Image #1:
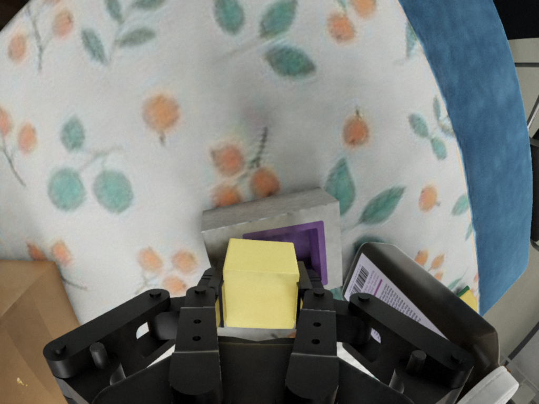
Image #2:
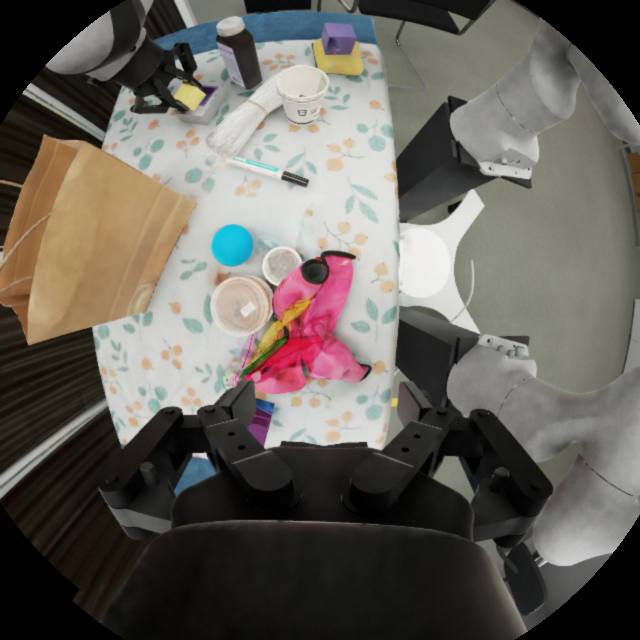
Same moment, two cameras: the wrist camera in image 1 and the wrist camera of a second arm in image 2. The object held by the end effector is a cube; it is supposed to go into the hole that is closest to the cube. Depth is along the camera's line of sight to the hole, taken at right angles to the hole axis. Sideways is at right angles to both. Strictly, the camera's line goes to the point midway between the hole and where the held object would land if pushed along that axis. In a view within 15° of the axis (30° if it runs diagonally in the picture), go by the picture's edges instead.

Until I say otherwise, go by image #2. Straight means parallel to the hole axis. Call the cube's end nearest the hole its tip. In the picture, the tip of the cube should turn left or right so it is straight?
left

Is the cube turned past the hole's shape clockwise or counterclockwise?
clockwise

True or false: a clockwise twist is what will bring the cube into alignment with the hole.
False

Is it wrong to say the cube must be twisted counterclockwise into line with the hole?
No

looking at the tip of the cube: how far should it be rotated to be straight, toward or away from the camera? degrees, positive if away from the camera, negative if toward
-4°

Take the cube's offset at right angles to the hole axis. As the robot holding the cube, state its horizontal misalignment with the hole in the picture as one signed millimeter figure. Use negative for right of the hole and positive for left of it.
+16.2 mm

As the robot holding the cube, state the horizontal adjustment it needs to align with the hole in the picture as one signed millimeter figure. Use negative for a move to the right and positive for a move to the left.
-16.2 mm

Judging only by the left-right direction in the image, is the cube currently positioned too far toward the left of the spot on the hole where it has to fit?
Yes

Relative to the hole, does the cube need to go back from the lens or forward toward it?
Back from the lens, 7.9 mm.
